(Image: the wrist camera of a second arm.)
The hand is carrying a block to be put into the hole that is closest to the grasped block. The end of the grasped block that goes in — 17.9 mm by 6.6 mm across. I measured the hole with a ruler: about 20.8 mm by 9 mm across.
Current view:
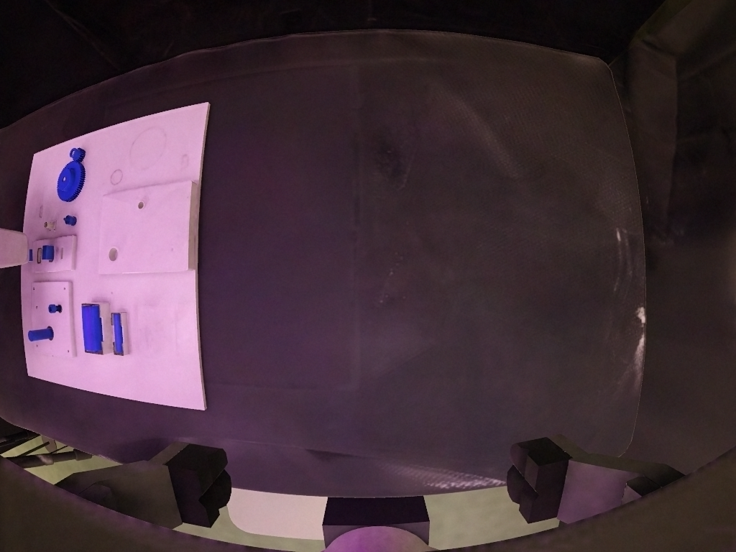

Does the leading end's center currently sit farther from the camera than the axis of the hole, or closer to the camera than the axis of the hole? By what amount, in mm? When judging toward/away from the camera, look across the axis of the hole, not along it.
Hard to tell from this view: somewhere between 3 mm closer and 11 mm farther. A closer look or another angle would help.

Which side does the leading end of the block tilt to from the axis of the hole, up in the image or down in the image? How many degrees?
Can't tell exactly from this view: probably between 29 degrees up and 0 degrees. A closer look or another angle would help.

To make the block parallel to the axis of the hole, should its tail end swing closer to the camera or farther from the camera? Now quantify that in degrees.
Unclear from this view: probably between 13 degrees closer and 16 degrees farther. I'd look again from closer, or from another side.

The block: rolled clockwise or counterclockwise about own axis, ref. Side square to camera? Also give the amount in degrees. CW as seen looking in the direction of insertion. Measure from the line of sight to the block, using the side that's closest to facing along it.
Unclear from this view: probably between 22 degrees clockwise and 17 degrees counterclockwise. I'd look again from closer, or from another side.

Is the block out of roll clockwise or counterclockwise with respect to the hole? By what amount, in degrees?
Hard to tell from this view: probably between 21 degrees clockwise and 19 degrees counterclockwise. I'd look again from closer, or from another side.

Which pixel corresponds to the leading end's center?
(31, 255)

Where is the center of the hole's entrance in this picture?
(39, 255)

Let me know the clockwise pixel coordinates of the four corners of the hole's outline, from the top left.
(38, 249), (41, 248), (40, 262), (37, 262)

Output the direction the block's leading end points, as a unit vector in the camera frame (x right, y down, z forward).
[0.02, -0.07, 1.00]

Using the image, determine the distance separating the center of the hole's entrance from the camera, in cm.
62.3 cm

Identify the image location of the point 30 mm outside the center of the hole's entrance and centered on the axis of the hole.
(25, 254)

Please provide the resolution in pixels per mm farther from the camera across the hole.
0.3

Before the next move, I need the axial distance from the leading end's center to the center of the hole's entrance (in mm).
16

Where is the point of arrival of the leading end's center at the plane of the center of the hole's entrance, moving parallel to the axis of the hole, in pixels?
(39, 255)
